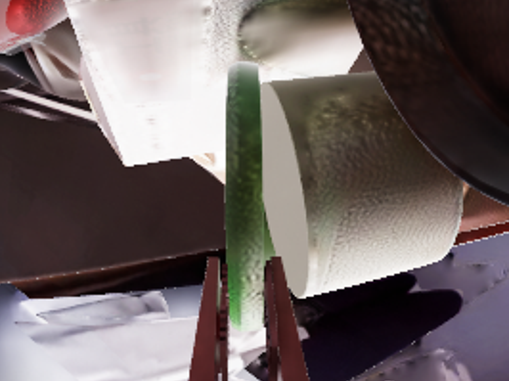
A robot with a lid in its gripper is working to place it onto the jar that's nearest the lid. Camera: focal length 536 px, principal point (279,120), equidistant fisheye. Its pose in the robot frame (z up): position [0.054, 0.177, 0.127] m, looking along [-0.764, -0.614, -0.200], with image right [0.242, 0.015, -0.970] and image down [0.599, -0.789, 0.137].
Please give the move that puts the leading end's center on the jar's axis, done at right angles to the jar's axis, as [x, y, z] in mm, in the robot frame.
[-21.3, -20.6, 0.0]
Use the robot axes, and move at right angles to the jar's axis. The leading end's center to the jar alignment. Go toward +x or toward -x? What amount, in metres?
-x, 0.021 m
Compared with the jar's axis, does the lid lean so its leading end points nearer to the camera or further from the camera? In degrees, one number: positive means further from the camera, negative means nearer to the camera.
-7
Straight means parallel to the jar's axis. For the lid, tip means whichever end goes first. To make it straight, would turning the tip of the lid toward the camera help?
No
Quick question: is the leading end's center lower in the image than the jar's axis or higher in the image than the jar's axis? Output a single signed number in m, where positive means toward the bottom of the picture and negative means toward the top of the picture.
0.001
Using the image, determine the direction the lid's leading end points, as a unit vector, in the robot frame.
[0.19, -0.02, -0.98]
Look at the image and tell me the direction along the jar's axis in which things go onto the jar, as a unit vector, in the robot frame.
[0.00, 0.00, -1.00]
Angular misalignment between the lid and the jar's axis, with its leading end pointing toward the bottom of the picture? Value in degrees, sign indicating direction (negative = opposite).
9
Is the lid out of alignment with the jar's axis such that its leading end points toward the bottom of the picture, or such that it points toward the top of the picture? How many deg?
down, 9°
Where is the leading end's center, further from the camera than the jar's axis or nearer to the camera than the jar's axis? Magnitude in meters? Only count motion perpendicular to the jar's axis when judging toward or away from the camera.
Can't tell exactly from this view: probably between 0.049 m nearer and 0.026 m nearer. I'd look again from closer, or from another side.
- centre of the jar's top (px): (277,190)
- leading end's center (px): (258,196)
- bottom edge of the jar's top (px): (296,297)
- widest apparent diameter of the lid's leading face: 267 px
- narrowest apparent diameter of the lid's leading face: 8 px
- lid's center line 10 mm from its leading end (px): (236,196)
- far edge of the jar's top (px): (261,193)
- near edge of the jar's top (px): (301,186)
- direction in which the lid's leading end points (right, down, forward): [1.00, -0.01, 0.07]
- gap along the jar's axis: 0.014 m
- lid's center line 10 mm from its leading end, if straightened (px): (236,200)
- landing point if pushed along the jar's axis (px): (289,191)
